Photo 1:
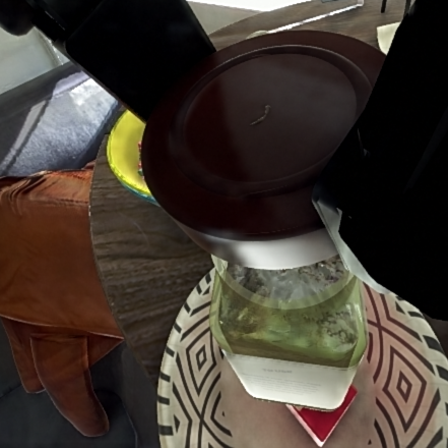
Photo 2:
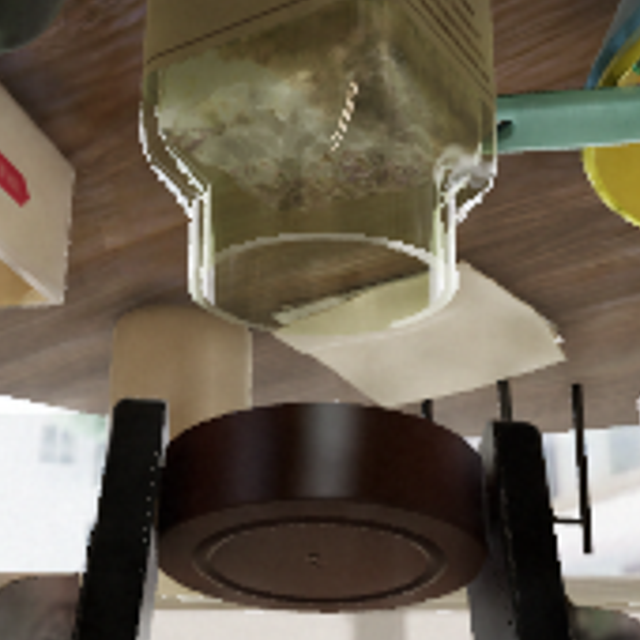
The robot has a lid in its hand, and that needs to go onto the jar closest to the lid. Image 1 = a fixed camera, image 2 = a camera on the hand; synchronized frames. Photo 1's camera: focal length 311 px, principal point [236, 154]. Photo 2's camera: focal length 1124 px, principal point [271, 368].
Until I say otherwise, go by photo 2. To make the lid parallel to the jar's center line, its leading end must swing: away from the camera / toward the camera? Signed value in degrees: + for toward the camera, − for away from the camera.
10
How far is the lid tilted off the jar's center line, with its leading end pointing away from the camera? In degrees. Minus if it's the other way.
10
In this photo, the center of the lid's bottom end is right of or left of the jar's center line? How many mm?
0 mm
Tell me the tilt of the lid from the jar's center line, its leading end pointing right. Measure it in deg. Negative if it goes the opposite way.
1
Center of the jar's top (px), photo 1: [282, 230]
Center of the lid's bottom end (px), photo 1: [276, 153]
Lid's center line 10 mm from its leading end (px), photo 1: [267, 118]
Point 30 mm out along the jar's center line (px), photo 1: [275, 143]
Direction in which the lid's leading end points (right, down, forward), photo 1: [0.26, 0.60, 0.76]
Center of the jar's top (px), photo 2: [321, 290]
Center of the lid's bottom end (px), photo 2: [319, 476]
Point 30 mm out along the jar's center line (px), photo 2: [321, 494]
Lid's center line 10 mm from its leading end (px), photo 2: [318, 546]
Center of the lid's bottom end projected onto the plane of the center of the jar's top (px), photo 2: [320, 289]
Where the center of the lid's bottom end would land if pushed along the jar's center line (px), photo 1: [283, 231]
